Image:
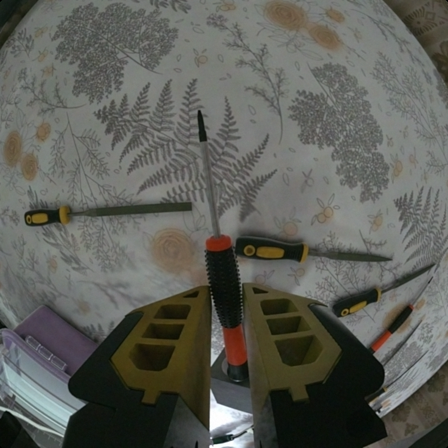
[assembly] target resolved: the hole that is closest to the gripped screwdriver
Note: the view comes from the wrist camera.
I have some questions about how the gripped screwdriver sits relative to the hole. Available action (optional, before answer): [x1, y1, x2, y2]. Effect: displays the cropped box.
[160, 290, 280, 410]
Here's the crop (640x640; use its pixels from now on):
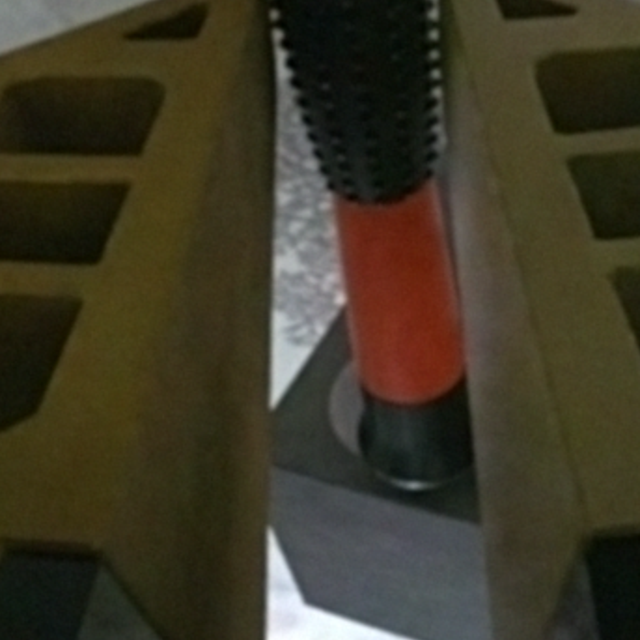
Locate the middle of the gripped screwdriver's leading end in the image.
(423, 438)
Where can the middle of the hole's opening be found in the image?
(423, 396)
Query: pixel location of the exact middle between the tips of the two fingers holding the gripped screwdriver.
(352, 12)
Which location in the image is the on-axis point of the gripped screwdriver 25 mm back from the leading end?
(403, 318)
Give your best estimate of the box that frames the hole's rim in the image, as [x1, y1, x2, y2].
[339, 335, 508, 462]
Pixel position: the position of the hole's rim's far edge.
(409, 337)
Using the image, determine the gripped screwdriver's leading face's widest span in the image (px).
132
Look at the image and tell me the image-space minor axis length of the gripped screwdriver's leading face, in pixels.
103
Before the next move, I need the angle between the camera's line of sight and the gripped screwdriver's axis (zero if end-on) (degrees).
33
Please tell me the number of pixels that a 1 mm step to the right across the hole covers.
7.9
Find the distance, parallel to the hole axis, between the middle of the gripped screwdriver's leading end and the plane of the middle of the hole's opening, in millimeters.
2.1 mm
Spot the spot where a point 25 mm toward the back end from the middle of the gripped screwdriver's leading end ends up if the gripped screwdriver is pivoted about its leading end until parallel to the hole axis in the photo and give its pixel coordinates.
(394, 309)
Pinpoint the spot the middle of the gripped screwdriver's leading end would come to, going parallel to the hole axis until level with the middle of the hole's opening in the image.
(426, 447)
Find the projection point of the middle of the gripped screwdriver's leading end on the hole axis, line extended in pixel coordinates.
(421, 386)
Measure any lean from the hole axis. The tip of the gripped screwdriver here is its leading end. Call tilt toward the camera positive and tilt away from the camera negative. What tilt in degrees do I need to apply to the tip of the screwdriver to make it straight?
+4°
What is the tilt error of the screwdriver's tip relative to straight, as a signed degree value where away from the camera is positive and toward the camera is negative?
+4°
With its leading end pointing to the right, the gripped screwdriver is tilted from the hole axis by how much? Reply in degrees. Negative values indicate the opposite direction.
-2
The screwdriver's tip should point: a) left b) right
b
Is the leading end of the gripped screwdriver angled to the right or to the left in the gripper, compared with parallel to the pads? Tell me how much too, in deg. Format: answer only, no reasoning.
4° right
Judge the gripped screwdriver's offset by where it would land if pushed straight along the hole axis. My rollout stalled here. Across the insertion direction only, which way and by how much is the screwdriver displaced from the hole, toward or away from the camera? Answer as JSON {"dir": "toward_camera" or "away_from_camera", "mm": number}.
{"dir": "toward_camera", "mm": 8.4}
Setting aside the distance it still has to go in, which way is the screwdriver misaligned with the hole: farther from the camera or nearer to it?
Nearer
